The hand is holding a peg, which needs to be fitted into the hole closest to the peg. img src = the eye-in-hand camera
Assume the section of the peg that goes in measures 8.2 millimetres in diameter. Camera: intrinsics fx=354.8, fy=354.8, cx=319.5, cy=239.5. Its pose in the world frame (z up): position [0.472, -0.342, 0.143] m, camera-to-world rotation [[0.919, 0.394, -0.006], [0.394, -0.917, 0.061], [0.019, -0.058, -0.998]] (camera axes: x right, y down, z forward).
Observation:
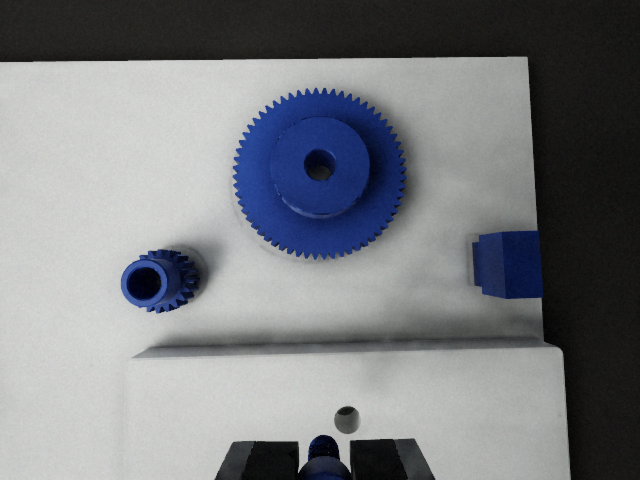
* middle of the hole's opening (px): [347, 420]
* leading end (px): [323, 450]
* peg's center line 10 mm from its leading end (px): [324, 466]
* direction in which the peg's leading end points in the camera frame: [0.00, 0.19, 0.98]
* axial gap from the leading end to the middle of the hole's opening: 22.8 mm
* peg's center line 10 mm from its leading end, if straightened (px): [324, 471]
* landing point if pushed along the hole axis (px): [321, 414]
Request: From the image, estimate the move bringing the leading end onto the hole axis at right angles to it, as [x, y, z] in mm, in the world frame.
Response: [9.0, 1.7, 0.0]
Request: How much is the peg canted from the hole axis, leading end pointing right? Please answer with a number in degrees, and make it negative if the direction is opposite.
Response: 0
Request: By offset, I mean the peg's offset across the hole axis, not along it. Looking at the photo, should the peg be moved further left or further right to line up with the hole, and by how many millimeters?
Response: Further right, 8.5 mm
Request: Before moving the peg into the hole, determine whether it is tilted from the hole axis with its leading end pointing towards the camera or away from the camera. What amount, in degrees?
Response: 7° away
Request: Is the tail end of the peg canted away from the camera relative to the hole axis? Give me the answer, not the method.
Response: no
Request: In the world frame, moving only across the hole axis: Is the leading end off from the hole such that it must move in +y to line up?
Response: yes
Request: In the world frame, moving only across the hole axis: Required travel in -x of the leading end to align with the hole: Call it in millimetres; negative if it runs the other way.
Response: -9.0
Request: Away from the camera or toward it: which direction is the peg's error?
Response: Toward the camera.
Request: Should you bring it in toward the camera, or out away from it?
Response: Out away from it
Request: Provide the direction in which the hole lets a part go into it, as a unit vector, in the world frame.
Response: [0.00, 0.00, -1.00]
